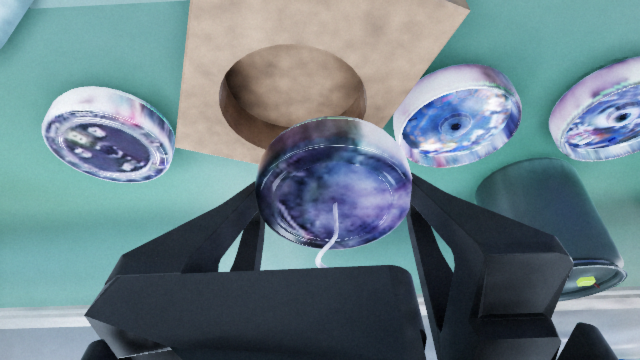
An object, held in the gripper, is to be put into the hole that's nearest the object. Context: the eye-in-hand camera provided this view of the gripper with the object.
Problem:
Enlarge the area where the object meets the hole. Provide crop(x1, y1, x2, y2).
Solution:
crop(120, 0, 440, 320)
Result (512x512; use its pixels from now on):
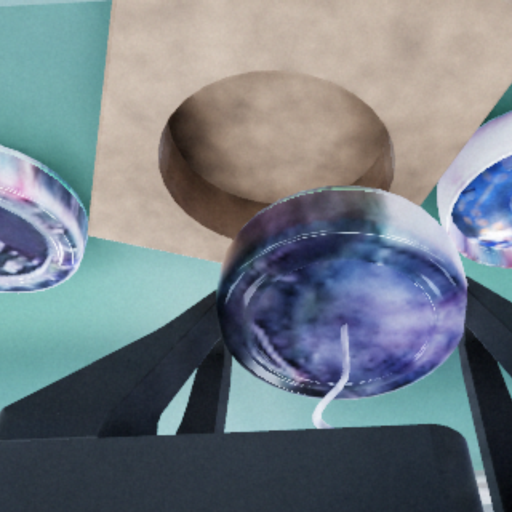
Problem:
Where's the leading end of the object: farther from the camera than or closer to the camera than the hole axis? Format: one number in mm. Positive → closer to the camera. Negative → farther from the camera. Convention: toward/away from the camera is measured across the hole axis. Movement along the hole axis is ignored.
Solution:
-9.7
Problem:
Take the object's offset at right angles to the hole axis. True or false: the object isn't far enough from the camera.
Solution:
False
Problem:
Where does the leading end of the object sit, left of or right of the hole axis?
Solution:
right
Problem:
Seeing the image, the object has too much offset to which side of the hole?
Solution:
The right
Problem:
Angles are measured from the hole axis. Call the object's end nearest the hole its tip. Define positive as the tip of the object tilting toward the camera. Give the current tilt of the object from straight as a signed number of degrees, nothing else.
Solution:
-11
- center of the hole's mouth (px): (278, 172)
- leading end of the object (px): (340, 281)
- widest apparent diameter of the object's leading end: 231 px
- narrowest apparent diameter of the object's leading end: 170 px
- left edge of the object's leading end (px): (225, 280)
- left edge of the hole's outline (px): (160, 173)
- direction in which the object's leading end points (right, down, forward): [0.00, -0.69, 0.73]
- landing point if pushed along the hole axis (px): (336, 196)
